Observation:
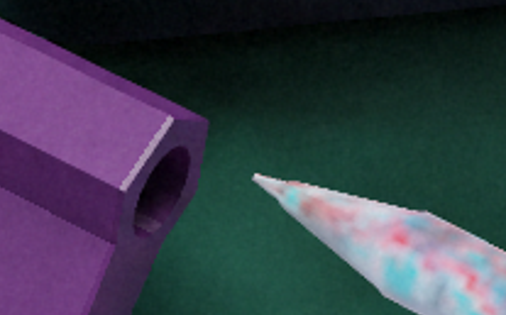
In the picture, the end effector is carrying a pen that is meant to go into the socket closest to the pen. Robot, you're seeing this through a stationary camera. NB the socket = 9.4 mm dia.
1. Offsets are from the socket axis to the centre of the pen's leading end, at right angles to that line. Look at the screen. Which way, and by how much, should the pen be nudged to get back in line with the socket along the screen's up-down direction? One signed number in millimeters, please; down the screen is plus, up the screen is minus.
+5.0 mm
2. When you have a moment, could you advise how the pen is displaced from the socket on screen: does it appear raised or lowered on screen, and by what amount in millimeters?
Raised, 5.0 mm
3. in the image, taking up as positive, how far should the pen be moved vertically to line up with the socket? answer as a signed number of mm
-5.0 mm
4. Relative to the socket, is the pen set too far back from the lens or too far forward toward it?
Too far forward toward the lens, 1.2 mm.
